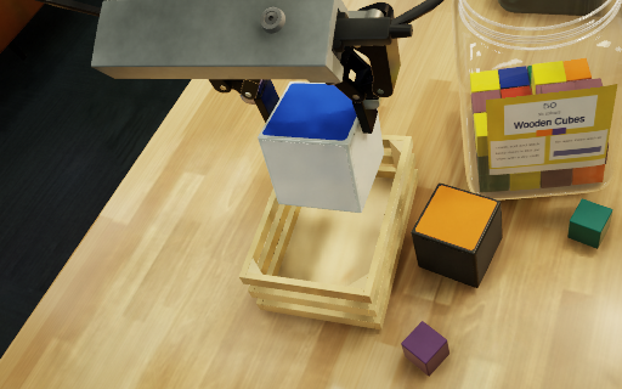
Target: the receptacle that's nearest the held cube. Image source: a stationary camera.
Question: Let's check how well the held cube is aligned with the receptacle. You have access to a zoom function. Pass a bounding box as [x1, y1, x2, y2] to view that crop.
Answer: [150, 60, 460, 370]
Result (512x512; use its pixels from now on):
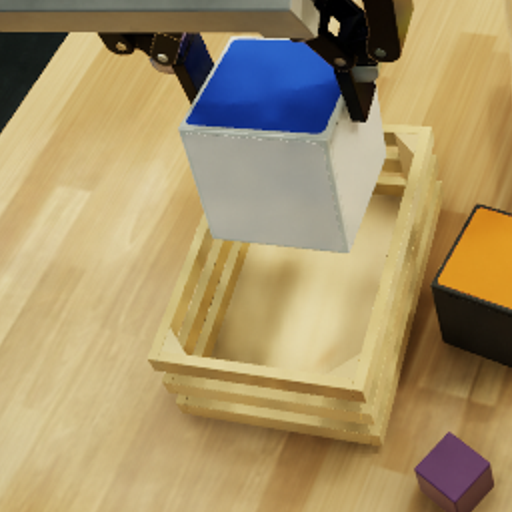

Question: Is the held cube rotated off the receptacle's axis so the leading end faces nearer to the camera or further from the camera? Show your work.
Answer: If it were straight, the held cube would be seen about 40° from end-on
It's seen about 48° from end-on
Its tail end leans 48 - 40 = 8° further from the camera, so its leading end points nearer to the camera
So: nearer

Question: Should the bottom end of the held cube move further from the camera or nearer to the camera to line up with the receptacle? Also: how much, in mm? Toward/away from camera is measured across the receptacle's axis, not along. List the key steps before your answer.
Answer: Leading end at (301, 197), receptacle at (294, 238)
Gap along the axis ≈ 19.5 mm
Pushed straight in, it lands at (309, 220)
Its miss has a component of 11.6 px further from the camera
Scale that way ≈ 1.53 px/mm
Offset = 11.6 / 1.53 = 7.6 mm
So: 7.6 mm nearer

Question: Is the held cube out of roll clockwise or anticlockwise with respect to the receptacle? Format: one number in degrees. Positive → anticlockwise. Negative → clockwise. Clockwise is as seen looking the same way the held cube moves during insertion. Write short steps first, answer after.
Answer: Across its leading end, its midline runs from (236, 191) to (369, 203)
Matched to the receptacle, that would run from (236, 191) to (369, 203)
So it's rolled about 0°
So: 0

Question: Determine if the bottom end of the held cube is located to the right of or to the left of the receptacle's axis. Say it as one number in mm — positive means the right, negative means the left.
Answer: 9.9

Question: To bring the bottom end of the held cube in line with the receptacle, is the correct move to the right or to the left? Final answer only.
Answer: left

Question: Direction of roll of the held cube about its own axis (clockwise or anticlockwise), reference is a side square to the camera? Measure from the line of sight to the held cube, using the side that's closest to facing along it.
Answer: clockwise

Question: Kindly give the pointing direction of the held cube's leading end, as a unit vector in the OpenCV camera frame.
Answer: [0.19, 0.71, 0.68]

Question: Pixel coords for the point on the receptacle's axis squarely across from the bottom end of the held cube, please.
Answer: (286, 215)
